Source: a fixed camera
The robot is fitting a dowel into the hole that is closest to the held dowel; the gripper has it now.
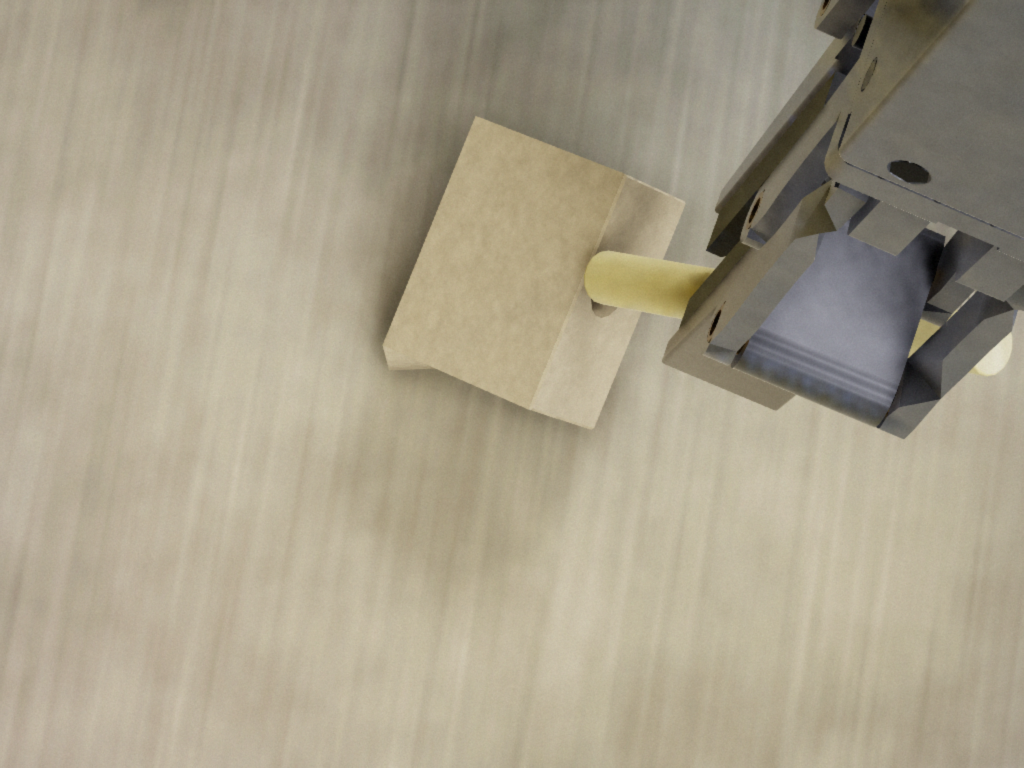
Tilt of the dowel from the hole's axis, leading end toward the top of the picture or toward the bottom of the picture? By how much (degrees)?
Down, 8°
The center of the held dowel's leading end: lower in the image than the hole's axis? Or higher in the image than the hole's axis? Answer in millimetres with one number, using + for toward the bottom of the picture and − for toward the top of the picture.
-1.2
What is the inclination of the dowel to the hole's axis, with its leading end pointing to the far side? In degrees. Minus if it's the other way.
+19
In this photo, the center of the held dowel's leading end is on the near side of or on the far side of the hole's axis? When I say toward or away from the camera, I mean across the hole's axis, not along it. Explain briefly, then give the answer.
Leading end at [603, 277], hole at [610, 287]
Gap along the axis ≈ 2.6 mm
Pushed straight in, it lands at [591, 272]
Its miss has a component of 23.6 px to the near side
Scale that way ≈ 2.92 px/mm
Offset = 23.6 / 2.92 = 8.1 mm
Final answer: Near side
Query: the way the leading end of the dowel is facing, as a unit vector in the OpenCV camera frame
[-0.62, -0.14, 0.77]
